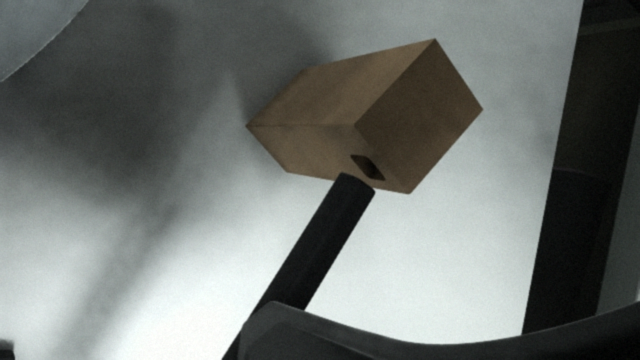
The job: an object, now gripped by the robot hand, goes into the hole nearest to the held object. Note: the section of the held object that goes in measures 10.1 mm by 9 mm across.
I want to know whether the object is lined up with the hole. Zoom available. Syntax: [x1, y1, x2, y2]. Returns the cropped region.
[260, 120, 460, 320]
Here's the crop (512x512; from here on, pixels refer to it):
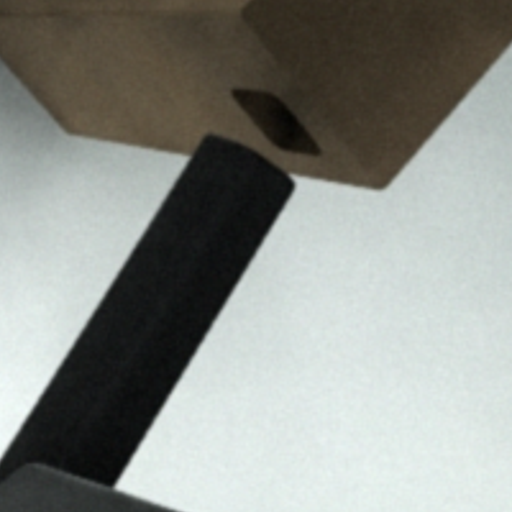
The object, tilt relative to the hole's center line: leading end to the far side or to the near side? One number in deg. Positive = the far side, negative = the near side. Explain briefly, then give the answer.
If it were straight, the object would be seen about 72° from end-on
It's seen about 83° from end-on
Its back end leans 83 - 72 = 11° to the far side, so its leading end points to the near side
=> -11
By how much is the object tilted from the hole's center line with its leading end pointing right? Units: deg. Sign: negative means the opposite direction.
-10
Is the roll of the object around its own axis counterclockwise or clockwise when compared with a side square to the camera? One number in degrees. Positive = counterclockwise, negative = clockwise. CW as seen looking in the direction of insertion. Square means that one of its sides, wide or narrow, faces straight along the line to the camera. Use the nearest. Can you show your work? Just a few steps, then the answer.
Across its leading end, its midline runs from (225, 135) to (281, 176)
Square to the camera, that would run from (218, 134) to (288, 177)
So it's rolled about 33° clockwise
=> -33
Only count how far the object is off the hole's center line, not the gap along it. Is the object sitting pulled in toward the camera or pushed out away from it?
Pulled in toward the camera, 5.2 mm.
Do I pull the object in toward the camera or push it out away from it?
Push it out away from the camera, 5.2 mm.
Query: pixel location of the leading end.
(253, 155)
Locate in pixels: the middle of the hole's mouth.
(275, 122)
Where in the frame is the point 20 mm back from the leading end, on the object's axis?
(156, 312)
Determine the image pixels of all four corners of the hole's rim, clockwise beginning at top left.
(225, 87), (275, 91), (328, 158), (276, 149)
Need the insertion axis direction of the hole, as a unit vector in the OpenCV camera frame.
[0.66, -0.71, 0.26]
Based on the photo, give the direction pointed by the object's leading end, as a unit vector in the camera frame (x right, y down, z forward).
[0.53, -0.84, 0.09]
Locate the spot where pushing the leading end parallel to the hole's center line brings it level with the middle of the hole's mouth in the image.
(290, 114)
